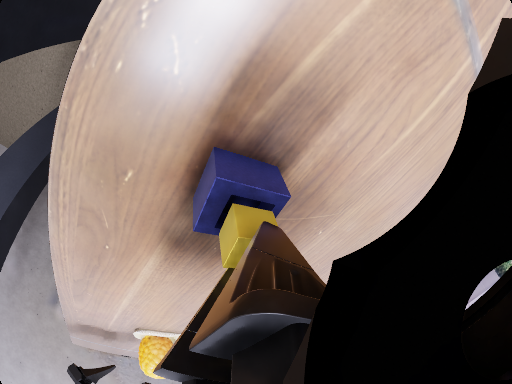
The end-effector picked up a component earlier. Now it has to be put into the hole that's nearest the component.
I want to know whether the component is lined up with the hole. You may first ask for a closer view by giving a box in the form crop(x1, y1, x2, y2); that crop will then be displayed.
crop(180, 140, 310, 270)
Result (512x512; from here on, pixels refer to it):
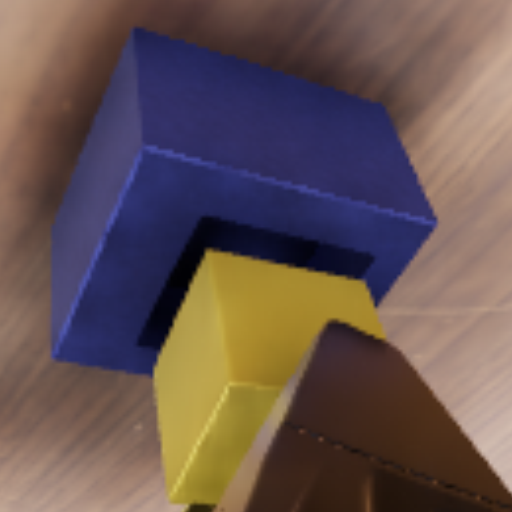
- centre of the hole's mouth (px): (252, 302)
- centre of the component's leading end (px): (257, 326)
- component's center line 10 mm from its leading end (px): (268, 376)
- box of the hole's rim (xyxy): [133, 214, 377, 372]
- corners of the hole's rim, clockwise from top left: (202, 214), (377, 255), (294, 372), (133, 345)
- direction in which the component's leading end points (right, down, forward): [-0.19, -0.59, 0.78]
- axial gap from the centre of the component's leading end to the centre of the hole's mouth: 4.7 mm
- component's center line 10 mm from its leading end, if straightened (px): (268, 379)
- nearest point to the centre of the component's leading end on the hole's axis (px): (257, 325)
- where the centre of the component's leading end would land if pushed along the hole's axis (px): (252, 302)

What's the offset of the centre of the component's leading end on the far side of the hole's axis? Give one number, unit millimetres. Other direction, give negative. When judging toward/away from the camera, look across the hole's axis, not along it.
0.1

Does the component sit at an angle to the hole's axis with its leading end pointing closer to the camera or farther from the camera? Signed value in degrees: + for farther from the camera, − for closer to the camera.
4.3

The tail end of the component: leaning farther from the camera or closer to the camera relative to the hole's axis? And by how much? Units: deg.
4.3 degrees closer

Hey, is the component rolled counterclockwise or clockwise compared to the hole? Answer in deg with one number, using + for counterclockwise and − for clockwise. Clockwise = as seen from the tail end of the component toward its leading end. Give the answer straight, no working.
2.2

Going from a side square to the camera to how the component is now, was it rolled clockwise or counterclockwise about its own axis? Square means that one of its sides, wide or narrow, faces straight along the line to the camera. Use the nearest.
clockwise
